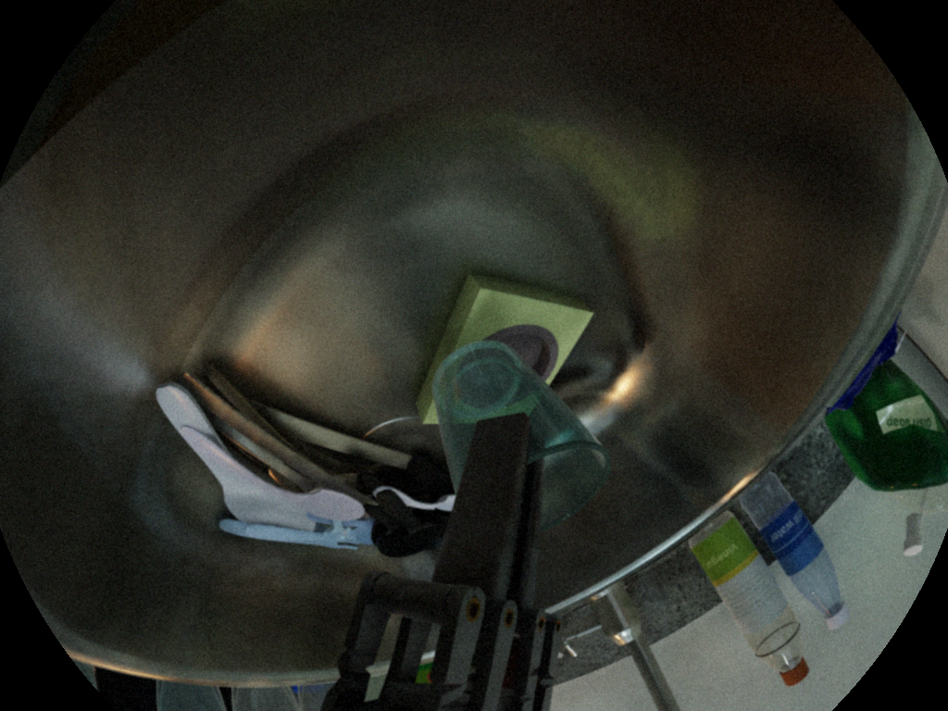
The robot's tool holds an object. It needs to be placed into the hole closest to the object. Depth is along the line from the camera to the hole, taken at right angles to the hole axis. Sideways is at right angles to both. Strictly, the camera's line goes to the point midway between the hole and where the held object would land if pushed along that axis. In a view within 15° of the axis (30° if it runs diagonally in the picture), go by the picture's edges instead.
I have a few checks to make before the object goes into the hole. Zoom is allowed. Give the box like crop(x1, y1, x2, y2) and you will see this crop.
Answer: crop(340, 290, 600, 550)
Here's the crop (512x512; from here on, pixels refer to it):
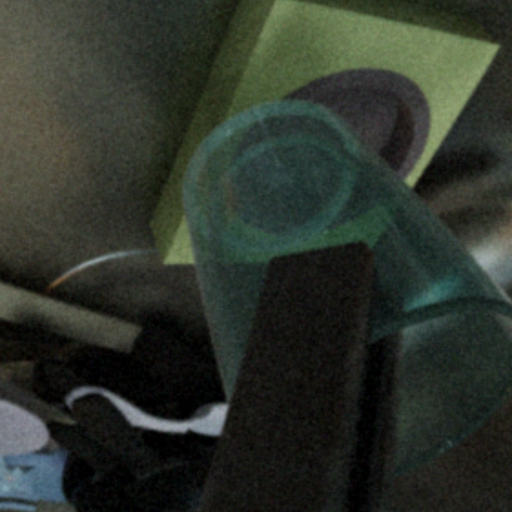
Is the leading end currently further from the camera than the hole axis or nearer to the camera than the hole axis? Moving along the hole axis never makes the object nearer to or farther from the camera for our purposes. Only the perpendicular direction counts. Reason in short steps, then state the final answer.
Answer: Leading end at [271, 176], hole at [333, 159]
Gap along the axis ≈ 5.9 mm
Pushed straight in, it lands at [265, 164]
Its miss has a component of 30.2 px nearer to the camera
Scale that way ≈ 1.97 px/mm
Offset = 30.2 / 1.97 = 15.3 mm
Answer: nearer
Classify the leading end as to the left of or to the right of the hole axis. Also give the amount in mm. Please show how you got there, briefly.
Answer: Leading end at [271, 176], hole at [333, 159]
Gap along the axis ≈ 5.9 mm
Pushed straight in, it lands at [265, 164]
Its miss has a component of 62.0 px to the left
Scale that way ≈ 3.05 px/mm
Offset = 62.0 / 3.05 = 20.3 mm
Answer: left, 20.3 mm
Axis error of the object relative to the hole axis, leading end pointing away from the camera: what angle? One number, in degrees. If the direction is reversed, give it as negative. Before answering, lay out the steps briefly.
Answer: If it were straight, the object would be seen about 50° from end-on
It's seen about 42° from end-on
Its rear end leans 50 - 42 = 8° nearer to the camera, so its leading end points further from the camera
Answer: 8
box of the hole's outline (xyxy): [246, 85, 414, 223]
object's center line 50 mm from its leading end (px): [330, 289]
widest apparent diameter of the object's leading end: 182 px
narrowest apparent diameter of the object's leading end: 136 px
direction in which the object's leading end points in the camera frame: [-0.30, -0.54, 0.79]
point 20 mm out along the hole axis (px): [359, 201]
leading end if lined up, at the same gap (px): [341, 171]
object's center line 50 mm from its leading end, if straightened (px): [336, 301]
